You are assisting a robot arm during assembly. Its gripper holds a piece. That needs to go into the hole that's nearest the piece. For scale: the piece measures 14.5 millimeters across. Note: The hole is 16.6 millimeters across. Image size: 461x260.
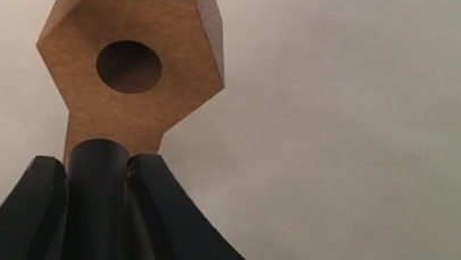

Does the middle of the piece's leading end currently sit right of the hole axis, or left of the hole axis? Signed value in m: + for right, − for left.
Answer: -0.002
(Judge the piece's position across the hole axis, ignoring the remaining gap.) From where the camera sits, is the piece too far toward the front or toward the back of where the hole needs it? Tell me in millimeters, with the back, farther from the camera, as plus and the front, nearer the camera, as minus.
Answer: +9 mm
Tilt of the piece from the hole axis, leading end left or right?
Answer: left
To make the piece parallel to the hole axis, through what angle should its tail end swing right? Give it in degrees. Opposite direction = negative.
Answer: -9
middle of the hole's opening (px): [128, 67]
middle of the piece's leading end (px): [99, 161]
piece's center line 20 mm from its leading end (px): [97, 239]
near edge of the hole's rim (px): [134, 41]
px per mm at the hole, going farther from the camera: 3.2
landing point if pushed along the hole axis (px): [114, 92]
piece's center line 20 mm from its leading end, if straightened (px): [82, 238]
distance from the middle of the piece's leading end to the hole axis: 0.009 m
